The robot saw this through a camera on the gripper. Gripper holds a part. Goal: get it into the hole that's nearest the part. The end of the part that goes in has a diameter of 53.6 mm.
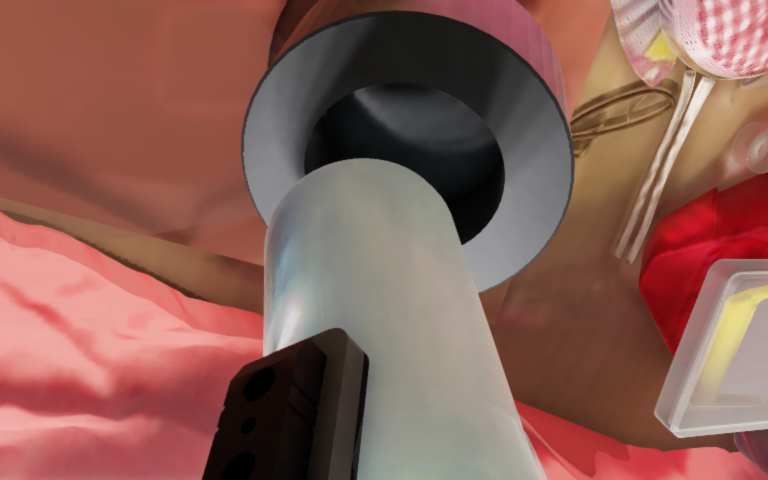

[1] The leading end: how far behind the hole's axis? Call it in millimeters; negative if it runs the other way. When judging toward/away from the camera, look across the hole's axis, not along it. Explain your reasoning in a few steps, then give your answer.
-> Leading end at [359, 237], hole at [402, 176]
Gap along the axis ≈ 12.7 mm
Pushed straight in, it lands at [366, 213]
Its miss has a component of 44.5 px away from the viewer
Scale that way ≈ 2.85 px/mm
Offset = 44.5 / 2.85 = 15.6 mm
Answer: +15.6
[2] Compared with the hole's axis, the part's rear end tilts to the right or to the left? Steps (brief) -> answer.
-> Leading end at [359, 237]
50 mm back along its center line: [377, 351]
If it were straight, that would be at [323, 360]
The difference has a component of 49.9 px to the right
At about 4.32 px/mm, that's 49.9 / 4.32 = 11.6 mm
Its rear end leans asin(11.6 / 50) = 13° that way, so its leading end points to the left
Answer: right
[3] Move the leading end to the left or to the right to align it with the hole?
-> right
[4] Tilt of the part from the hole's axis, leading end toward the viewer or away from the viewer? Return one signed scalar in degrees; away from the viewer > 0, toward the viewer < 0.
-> +7
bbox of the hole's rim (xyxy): [304, 83, 504, 257]
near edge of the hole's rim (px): [428, 86]
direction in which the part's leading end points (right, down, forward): [-0.11, -0.53, 0.84]
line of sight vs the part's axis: 32 degrees
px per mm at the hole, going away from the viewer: 3.0
